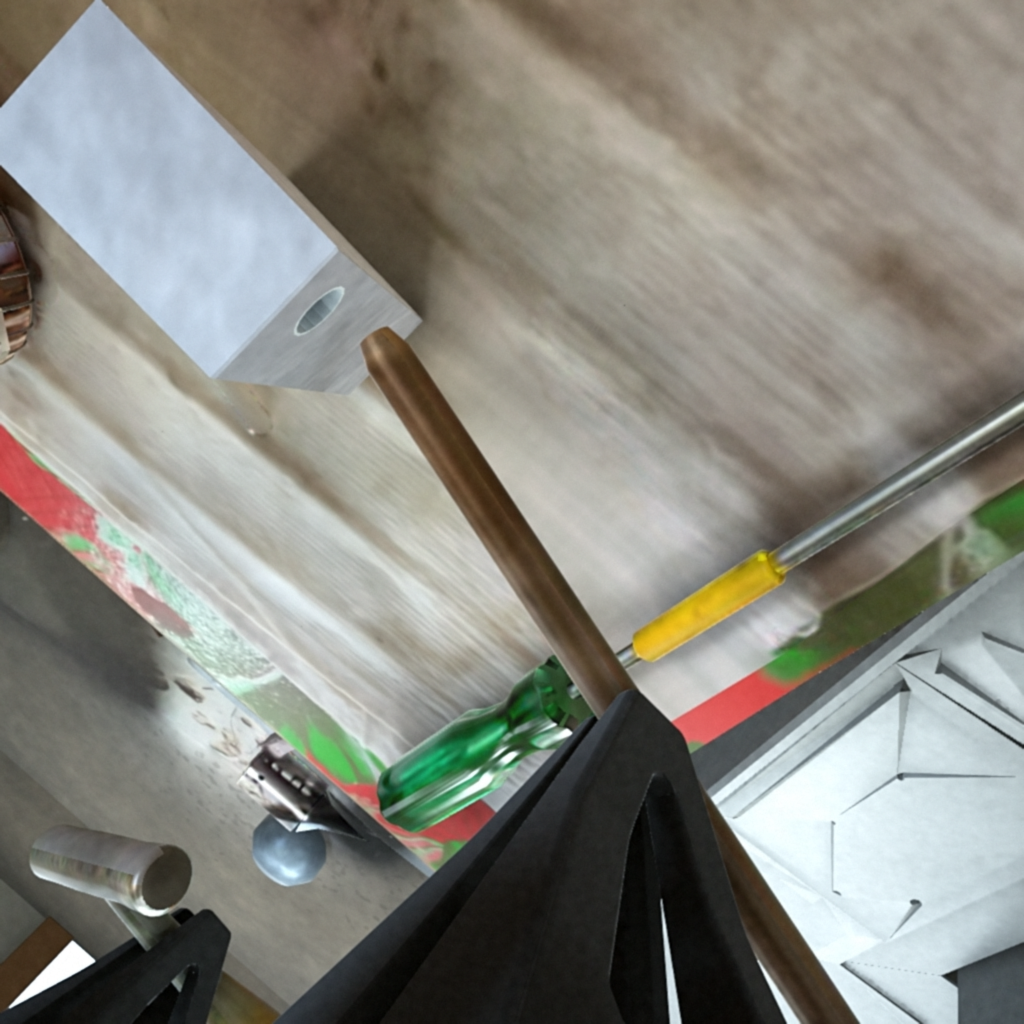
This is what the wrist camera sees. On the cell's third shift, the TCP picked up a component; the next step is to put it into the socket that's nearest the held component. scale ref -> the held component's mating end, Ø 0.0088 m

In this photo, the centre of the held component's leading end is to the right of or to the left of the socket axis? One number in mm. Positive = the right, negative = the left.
3.9

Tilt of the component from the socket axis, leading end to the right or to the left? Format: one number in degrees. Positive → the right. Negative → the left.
10

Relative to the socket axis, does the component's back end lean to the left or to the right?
left

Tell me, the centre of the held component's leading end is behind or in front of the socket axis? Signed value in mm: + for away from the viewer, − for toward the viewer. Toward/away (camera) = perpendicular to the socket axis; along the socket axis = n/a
1.8

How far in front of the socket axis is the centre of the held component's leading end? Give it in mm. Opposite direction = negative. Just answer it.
-1.8

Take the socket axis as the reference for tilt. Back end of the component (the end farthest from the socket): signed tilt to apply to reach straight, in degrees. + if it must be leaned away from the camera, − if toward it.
4°

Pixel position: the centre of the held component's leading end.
(374, 336)

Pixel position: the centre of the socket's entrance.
(319, 311)

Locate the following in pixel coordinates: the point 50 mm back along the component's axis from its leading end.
(530, 572)

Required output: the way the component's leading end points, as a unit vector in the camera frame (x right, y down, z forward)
[-0.55, -0.83, 0.00]

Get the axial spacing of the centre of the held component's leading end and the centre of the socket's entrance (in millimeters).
9.3 mm

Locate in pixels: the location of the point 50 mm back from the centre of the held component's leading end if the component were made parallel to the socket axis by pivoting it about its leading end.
(569, 539)

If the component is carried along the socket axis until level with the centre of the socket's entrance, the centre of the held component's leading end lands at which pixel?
(337, 298)
